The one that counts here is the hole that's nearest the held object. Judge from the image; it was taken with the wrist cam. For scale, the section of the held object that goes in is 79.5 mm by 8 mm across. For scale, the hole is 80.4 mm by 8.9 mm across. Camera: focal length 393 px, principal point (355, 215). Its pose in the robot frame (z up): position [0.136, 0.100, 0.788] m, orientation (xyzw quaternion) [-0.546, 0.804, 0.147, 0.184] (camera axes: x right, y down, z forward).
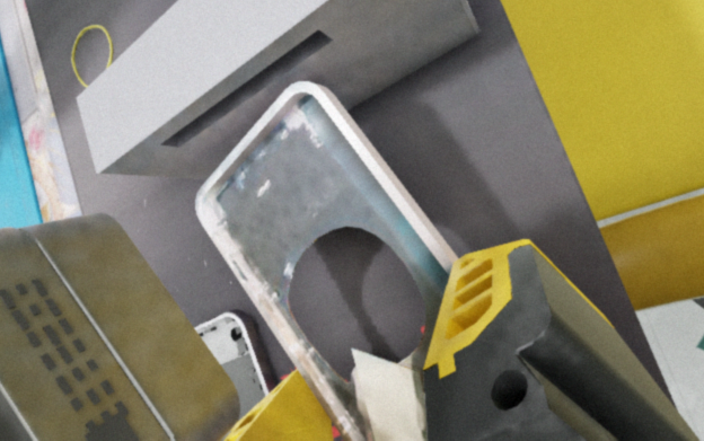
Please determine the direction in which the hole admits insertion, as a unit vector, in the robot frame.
[1.00, 0.00, 0.00]
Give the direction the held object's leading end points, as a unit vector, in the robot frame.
[0.96, 0.25, 0.12]
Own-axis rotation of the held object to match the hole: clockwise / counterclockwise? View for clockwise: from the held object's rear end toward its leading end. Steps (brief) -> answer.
Across its leading end, its midline runs from (201, 193) to (300, 80)
Matched to the hole, that would run from (199, 193) to (301, 81)
So it's rolled about 2° counterclockwise
Final answer: clockwise
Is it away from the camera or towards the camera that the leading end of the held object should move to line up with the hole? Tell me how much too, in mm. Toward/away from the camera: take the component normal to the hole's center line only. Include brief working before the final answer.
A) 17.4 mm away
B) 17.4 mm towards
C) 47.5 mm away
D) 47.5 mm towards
Leading end at (246, 142), hole at (238, 97)
Gap along the axis ≈ 10.2 mm
Pushed straight in, it lands at (238, 119)
Its miss has a component of 21.7 px away from the camera
Scale that way ≈ 1.25 px/mm
Offset = 21.7 / 1.25 = 17.4 mm
Final answer: B
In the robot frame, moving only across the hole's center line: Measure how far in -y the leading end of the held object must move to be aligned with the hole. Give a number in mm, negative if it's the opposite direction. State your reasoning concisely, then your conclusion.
Move right ≈ 2.3 mm, along [0.00, -0.79, -0.61]
Move away from the camera ≈ -17.3 mm, along [0.00, 0.61, -0.79]
y: 2.3 × -0.79 + -17.3 × 0.61 = -12.4 mm
Final answer: 12.4
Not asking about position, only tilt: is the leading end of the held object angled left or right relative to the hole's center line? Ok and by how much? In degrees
left, 16 degrees
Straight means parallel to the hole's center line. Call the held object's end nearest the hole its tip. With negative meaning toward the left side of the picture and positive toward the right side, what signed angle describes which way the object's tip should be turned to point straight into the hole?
+16°
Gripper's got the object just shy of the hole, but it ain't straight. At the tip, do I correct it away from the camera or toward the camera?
Toward
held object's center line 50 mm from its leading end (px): (317, 243)
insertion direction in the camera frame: [-0.34, -0.93, 0.13]
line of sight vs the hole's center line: 62 degrees
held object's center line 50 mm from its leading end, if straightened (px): (285, 261)
